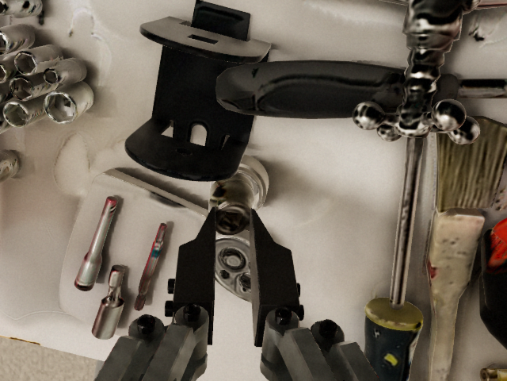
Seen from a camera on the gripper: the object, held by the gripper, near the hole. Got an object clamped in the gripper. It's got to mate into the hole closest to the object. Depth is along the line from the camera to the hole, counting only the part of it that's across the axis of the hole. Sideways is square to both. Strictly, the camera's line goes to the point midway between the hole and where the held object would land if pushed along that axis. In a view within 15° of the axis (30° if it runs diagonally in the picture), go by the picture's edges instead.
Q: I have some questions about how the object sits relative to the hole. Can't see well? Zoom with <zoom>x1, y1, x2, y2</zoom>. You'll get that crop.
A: <zoom>160, 110, 300, 250</zoom>
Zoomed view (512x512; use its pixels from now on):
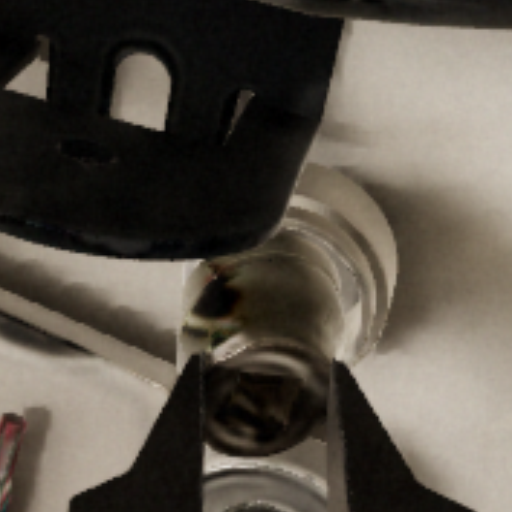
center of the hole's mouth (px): (281, 302)
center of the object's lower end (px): (260, 297)
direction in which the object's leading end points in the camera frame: [-0.05, -0.56, 0.83]
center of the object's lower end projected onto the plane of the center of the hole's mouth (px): (278, 252)
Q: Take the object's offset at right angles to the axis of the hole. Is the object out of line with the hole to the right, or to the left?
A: left
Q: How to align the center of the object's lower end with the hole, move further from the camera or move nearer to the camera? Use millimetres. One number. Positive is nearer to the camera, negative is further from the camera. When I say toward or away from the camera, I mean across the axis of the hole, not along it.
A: -6.3
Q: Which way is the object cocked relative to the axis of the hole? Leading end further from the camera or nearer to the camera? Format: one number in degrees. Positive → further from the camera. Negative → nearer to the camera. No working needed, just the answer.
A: -8
